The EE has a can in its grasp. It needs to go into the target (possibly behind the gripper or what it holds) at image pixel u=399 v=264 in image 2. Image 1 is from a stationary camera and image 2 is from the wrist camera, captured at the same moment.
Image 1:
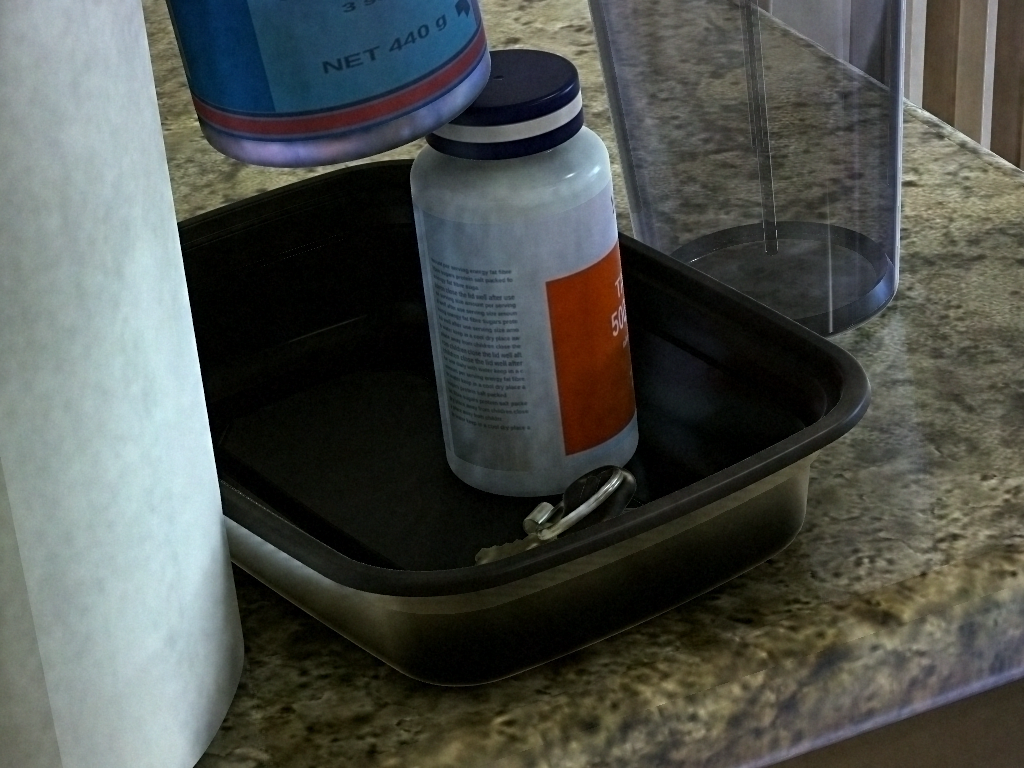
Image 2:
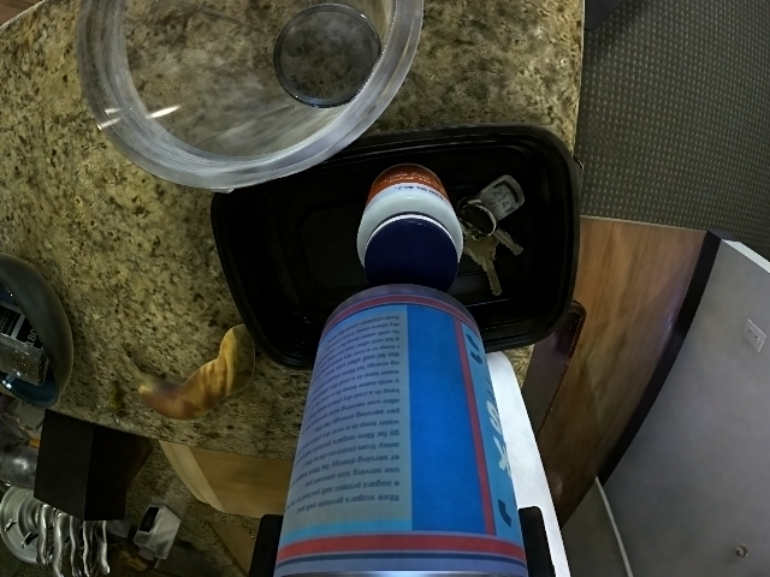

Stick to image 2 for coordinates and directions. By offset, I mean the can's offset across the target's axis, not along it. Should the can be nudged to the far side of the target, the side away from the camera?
No
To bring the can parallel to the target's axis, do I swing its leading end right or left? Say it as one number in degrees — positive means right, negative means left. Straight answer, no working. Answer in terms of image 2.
0.7
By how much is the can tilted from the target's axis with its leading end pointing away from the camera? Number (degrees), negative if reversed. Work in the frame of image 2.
-6.2
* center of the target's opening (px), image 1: [412, 345]
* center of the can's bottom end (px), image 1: [347, 99]
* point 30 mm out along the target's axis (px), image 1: [398, 237]
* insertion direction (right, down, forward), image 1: [0.11, 0.89, 0.45]
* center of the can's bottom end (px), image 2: [400, 347]
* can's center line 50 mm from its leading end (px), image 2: [401, 440]
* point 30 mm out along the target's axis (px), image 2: [398, 288]
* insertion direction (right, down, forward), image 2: [0.04, -0.48, 0.88]
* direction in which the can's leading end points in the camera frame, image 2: [0.02, -0.57, 0.82]
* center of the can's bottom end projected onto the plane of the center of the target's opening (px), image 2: [401, 277]
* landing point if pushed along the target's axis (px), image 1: [383, 356]
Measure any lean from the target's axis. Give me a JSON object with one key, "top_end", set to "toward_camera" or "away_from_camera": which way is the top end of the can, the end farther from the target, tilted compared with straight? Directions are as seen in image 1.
{"top_end": "toward_camera"}
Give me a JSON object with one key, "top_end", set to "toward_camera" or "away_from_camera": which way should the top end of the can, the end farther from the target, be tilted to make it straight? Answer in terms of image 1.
{"top_end": "away_from_camera"}
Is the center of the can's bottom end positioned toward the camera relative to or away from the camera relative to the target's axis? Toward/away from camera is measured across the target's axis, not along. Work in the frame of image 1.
toward
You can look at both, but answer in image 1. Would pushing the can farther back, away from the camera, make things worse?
No
